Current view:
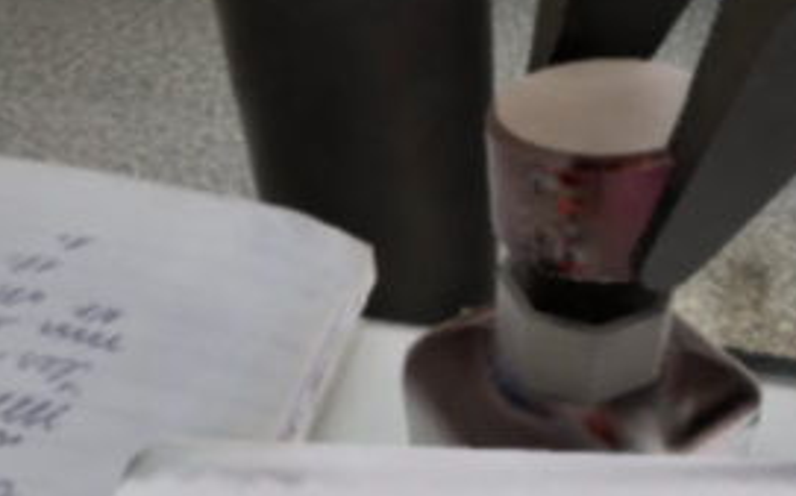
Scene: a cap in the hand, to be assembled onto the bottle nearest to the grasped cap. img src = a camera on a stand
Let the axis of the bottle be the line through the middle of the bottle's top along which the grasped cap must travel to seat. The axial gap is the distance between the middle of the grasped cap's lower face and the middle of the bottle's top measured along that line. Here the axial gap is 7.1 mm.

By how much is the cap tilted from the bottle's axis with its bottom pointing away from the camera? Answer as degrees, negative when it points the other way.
-4.7

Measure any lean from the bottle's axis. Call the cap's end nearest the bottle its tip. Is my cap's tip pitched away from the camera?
No.

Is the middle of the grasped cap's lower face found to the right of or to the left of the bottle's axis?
right

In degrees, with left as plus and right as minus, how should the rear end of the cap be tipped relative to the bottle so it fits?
-3.7°

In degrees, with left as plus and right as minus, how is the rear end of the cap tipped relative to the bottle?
+3.7°

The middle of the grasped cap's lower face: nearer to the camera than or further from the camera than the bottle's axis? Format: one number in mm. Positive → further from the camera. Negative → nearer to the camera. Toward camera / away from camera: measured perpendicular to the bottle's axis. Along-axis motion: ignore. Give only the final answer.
+1.6

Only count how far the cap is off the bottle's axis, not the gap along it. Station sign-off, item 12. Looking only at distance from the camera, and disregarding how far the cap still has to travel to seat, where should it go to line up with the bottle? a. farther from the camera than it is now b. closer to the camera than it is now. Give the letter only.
b
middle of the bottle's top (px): (587, 269)
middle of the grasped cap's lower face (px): (607, 216)
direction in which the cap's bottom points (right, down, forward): [0.03, 0.85, 0.53]
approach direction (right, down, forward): [-0.03, 0.80, 0.60]
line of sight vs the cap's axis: 57.9°
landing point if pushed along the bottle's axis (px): (604, 262)
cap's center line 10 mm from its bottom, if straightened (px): (613, 145)
